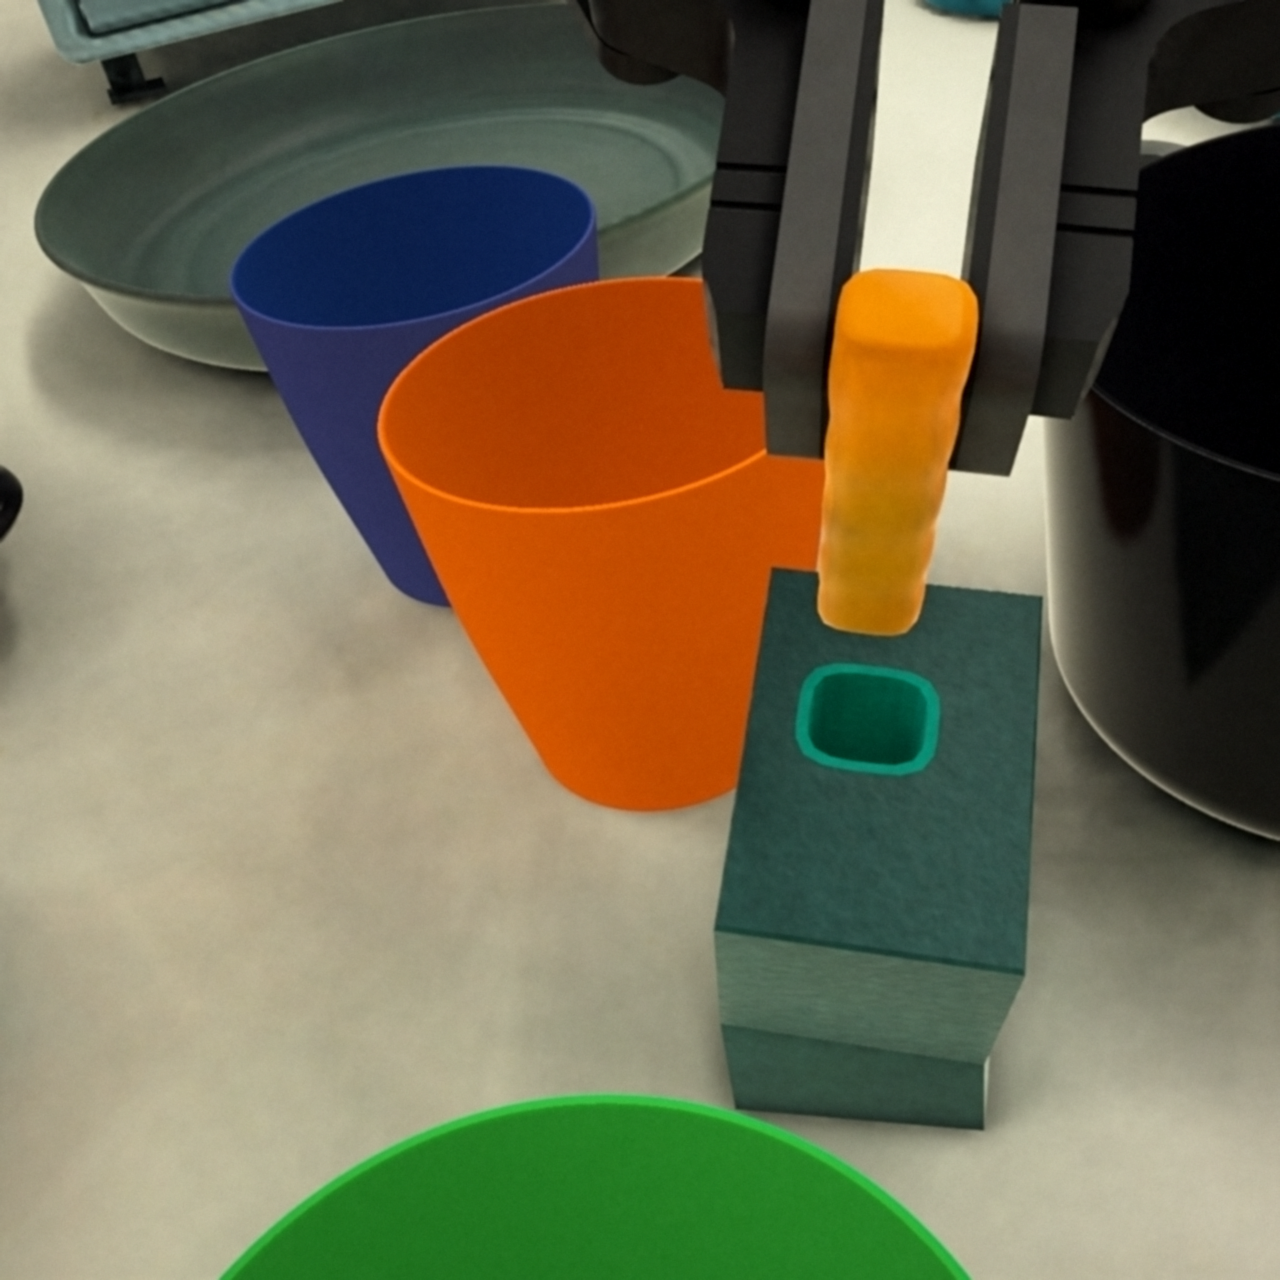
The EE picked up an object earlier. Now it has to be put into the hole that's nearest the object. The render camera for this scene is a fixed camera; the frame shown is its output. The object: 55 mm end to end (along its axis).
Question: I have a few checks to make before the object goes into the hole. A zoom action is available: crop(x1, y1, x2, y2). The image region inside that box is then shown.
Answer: crop(550, 280, 1210, 940)
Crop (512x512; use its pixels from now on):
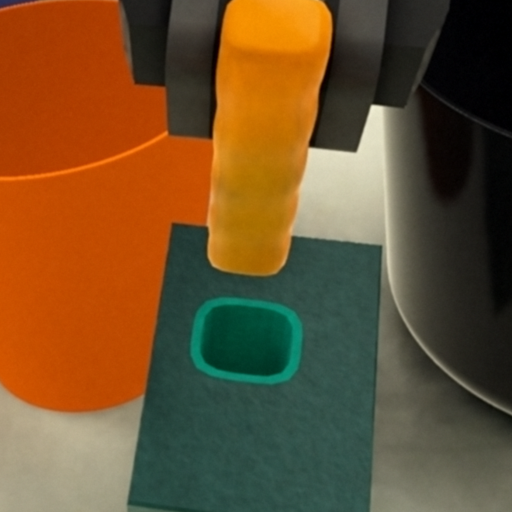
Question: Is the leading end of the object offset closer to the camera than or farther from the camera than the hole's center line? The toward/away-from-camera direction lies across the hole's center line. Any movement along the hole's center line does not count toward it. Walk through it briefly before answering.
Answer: Leading end at (246, 249), hole at (246, 339)
Gap along the axis ≈ 34.3 mm
Pushed straight in, it lands at (234, 358)
Its miss has a component of 20.7 px closer to the camera
Scale that way ≈ 5.14 px/mm
Offset = 20.7 / 5.14 = 4.0 mm
Answer: Closer
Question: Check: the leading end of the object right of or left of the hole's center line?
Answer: Left
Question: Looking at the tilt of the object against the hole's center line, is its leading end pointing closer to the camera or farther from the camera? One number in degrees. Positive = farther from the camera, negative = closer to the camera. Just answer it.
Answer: 8
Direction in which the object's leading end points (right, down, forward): [0.09, 0.40, 0.91]
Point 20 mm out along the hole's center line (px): (254, 278)
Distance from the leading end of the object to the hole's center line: 4.4 mm
